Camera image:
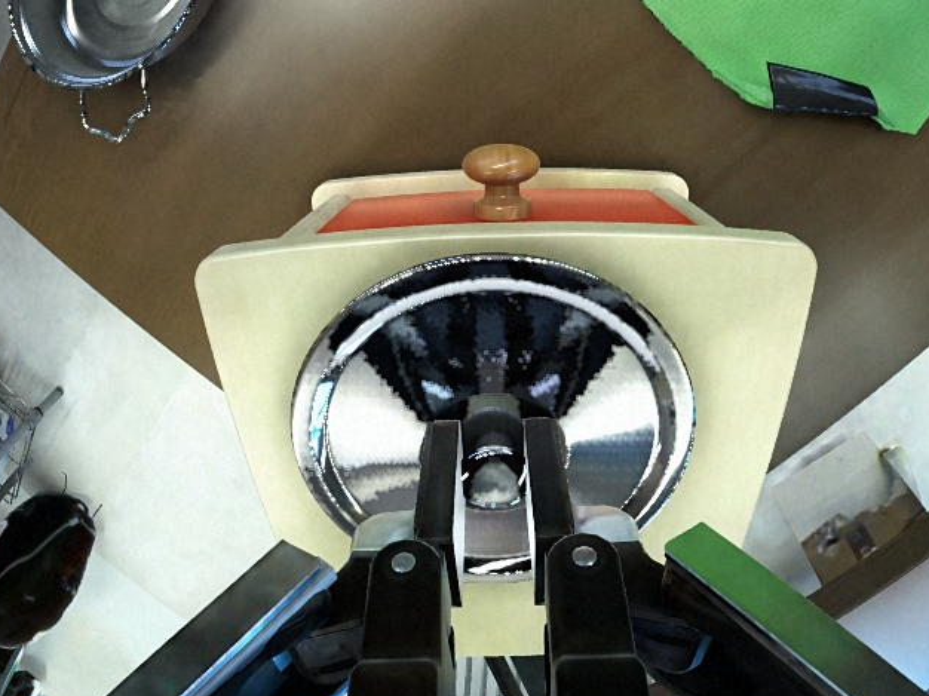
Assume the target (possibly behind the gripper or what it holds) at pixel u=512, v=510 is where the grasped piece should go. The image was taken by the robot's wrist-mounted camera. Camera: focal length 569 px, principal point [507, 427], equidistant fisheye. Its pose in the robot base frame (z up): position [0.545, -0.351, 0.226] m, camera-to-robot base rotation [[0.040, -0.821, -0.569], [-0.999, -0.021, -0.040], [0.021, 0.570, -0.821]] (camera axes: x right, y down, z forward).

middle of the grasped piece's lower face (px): [482, 439]
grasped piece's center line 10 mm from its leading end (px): [482, 466]
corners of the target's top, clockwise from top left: [184, 264], [825, 247], [706, 642], [323, 654]
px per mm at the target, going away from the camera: 2.6
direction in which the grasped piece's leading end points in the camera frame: [-0.04, -0.59, 0.81]
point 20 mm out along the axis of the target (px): [514, 564]
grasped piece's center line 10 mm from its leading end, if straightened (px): [481, 465]
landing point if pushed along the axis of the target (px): [482, 428]

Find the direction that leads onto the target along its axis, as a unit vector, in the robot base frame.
[0.00, 0.00, -1.00]

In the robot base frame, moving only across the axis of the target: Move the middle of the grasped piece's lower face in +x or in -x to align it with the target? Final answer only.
-x

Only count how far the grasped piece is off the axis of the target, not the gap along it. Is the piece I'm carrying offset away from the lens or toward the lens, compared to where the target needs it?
It's offset toward the lens.

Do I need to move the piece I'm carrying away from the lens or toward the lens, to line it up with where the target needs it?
I need to move it away from the lens.

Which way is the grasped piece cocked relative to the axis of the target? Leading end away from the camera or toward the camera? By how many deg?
toward, 1 degree

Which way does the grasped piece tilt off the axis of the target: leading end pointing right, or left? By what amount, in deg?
left, 1 degree

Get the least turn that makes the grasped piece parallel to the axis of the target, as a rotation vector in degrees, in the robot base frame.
[-1, 1, 0]

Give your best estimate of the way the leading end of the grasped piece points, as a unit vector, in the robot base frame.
[0.02, 0.02, -1.00]
